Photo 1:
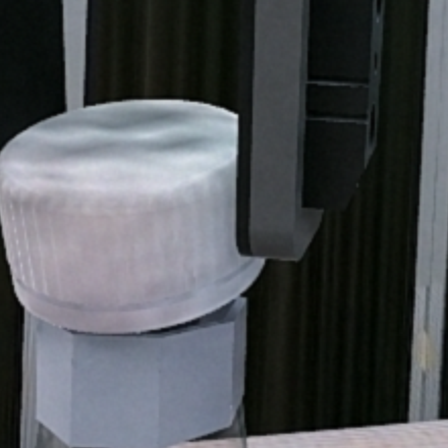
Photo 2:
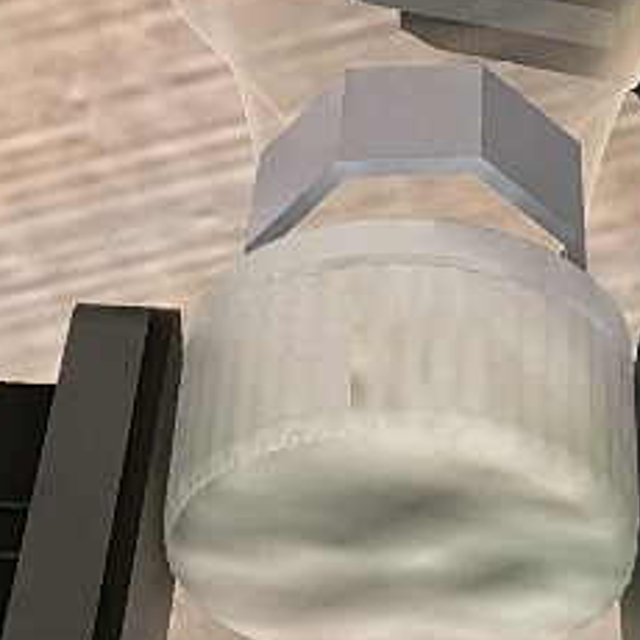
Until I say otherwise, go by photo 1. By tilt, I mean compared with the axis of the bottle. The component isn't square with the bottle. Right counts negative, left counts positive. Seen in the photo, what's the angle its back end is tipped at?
6°
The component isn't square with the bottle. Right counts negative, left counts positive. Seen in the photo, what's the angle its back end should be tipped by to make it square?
-6°
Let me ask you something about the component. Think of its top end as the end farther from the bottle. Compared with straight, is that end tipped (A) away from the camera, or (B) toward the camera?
B
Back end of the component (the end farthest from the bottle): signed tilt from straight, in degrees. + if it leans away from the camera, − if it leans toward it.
-18°
